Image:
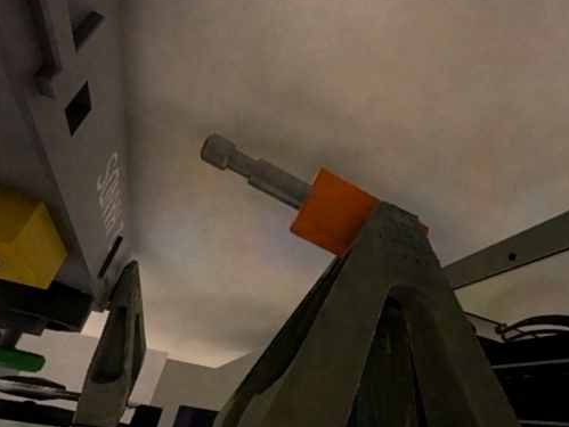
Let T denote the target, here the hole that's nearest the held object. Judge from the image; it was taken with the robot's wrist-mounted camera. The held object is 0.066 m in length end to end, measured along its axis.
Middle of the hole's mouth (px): [78, 109]
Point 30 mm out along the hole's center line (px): [215, 163]
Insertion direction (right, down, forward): [-0.87, -0.33, -0.35]
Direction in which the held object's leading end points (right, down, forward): [-0.87, -0.46, -0.19]
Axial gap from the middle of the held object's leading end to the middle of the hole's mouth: 2.64 cm
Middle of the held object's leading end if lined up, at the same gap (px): [201, 157]
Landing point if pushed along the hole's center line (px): [91, 97]

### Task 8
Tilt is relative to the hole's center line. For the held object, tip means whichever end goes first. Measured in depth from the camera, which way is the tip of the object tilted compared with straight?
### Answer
Away from the camera

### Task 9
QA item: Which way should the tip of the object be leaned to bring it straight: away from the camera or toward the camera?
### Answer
The tip should be leaned 10° toward the camera.

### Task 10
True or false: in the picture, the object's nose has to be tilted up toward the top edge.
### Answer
False

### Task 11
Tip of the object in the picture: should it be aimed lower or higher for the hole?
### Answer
lower

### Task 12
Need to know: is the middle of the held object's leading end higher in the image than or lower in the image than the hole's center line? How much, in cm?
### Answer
Higher, 0.34 cm

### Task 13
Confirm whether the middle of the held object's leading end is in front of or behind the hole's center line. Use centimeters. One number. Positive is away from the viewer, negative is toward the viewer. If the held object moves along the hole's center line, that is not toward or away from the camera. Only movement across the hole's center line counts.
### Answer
+0.44

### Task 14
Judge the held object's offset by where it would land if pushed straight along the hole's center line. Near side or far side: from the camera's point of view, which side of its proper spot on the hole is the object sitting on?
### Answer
Far side
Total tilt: 12°
